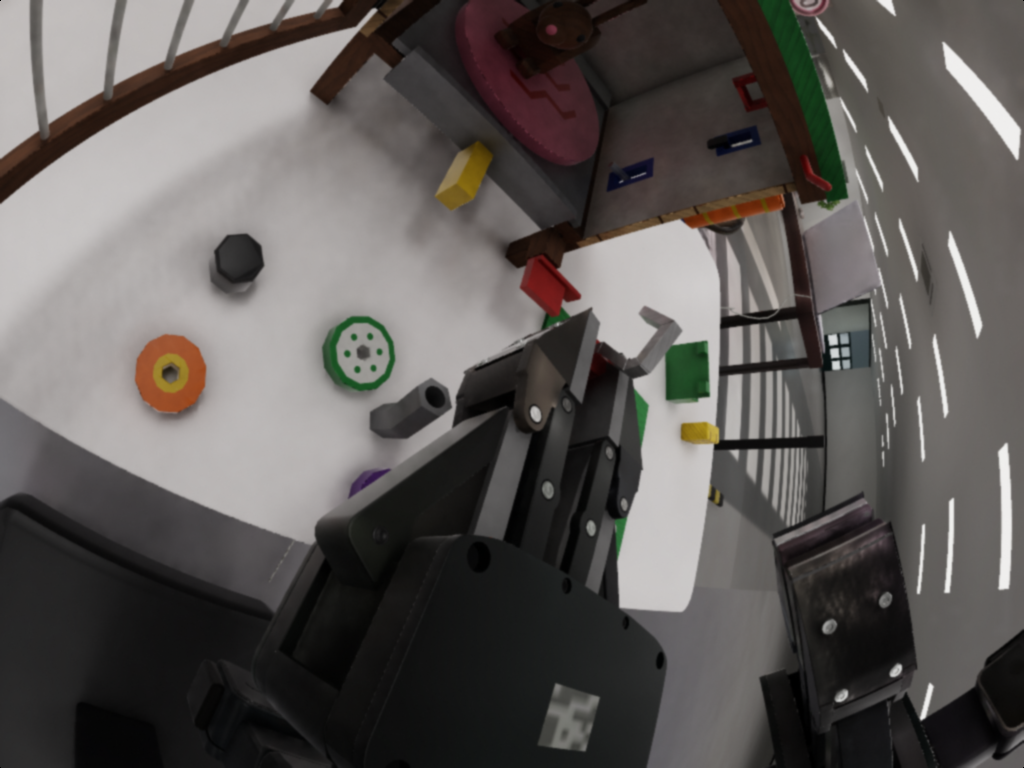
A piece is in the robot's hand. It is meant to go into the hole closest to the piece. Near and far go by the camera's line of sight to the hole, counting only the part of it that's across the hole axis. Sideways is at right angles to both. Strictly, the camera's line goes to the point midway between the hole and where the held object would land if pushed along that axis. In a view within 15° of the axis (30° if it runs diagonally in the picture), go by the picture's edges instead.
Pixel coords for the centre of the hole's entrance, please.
(435, 396)

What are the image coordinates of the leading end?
(457, 402)

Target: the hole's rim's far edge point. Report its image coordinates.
(442, 392)

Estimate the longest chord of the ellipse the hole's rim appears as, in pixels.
24 px

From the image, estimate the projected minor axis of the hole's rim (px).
18 px

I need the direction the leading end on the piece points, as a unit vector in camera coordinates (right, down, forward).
[-0.71, 0.25, 0.66]

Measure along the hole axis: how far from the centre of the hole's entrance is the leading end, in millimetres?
2.1 mm

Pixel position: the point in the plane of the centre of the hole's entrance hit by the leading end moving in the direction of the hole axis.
(454, 404)

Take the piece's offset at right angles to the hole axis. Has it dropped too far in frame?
Yes

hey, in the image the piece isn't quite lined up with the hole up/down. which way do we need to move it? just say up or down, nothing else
up

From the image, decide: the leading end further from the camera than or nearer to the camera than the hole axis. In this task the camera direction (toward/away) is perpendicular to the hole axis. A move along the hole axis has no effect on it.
Further

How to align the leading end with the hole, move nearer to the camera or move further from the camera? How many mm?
Nearer, 6.8 mm

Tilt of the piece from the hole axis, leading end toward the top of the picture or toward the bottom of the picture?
Up

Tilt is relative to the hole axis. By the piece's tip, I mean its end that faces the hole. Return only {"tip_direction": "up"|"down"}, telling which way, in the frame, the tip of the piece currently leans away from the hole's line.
{"tip_direction": "up"}
